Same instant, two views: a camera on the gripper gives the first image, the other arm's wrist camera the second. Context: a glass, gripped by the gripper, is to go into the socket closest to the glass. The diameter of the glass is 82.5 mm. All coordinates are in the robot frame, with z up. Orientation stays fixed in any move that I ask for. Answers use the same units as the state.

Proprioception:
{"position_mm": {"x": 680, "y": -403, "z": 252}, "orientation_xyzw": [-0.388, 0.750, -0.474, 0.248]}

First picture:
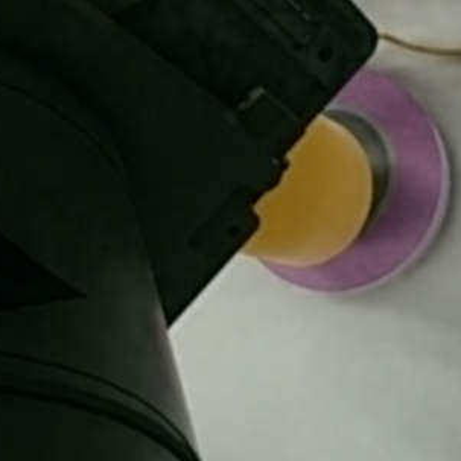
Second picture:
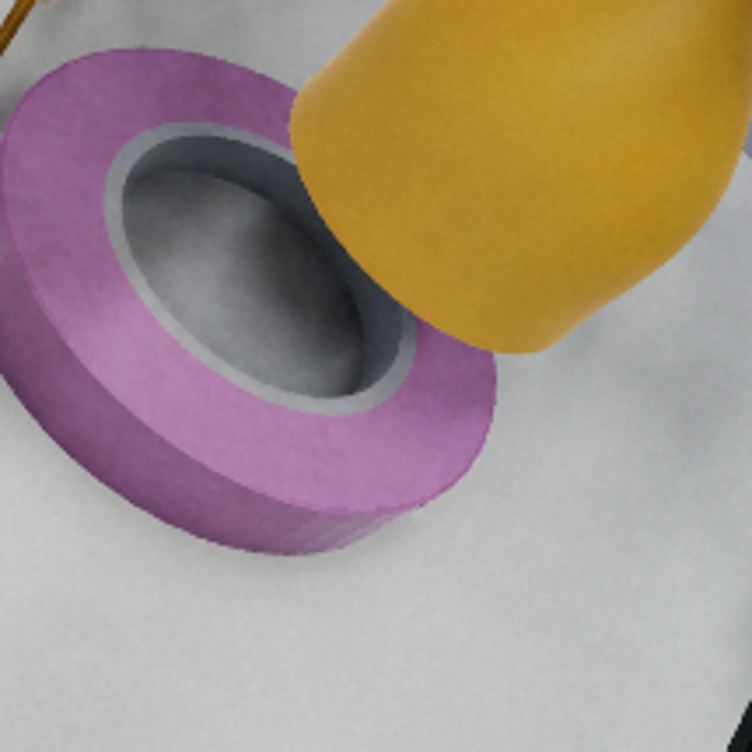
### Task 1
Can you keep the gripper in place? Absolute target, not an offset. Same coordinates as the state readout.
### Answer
{"x": 680, "y": -403, "z": 252}
